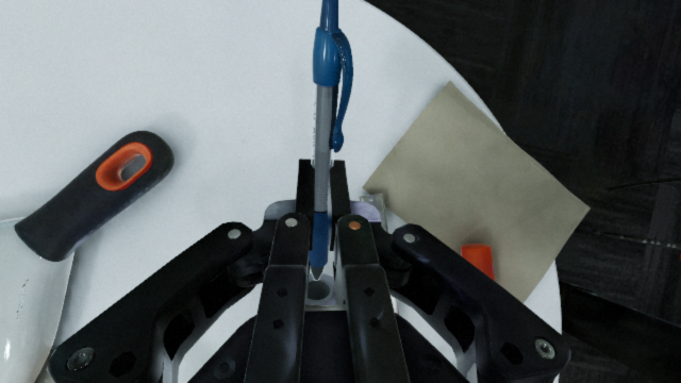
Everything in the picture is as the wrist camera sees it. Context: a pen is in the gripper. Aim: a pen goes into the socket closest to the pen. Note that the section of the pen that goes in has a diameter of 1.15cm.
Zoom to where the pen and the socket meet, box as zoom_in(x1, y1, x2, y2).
zoom_in(230, 210, 380, 360)
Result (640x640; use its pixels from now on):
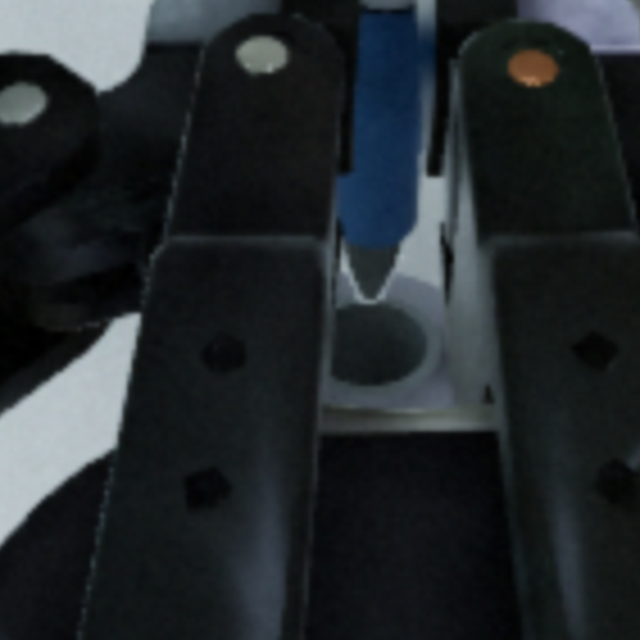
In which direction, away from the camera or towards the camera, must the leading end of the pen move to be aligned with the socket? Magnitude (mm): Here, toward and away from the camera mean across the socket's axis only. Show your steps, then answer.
Leading end at (369, 291), socket at (368, 342)
Gap along the axis ≈ 15.6 mm
Pushed straight in, it lands at (364, 381)
Its miss has a component of 38.2 px towards the camera
Scale that way ≈ 4.9 px/mm
Offset = 38.2 / 4.9 = 7.8 mm
Answer: 7.8 mm away
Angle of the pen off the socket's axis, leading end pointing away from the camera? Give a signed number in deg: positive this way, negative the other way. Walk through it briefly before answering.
Leading end at (369, 291)
30 mm back along its center line: (378, 135)
If it were straight, that would be at (380, 102)
The difference has a component of 28.3 px towards the camera
At about 4.37 px/mm, that's 28.3 / 4.37 = 6.5 mm
Its rear end leans asin(6.5 / 30) = 13° that way, so its leading end points away from the camera
Answer: 13
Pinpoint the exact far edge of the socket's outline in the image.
(370, 303)
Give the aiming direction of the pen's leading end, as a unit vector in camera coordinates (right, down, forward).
[-0.08, 0.79, 0.60]
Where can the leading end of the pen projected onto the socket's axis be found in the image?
(373, 255)
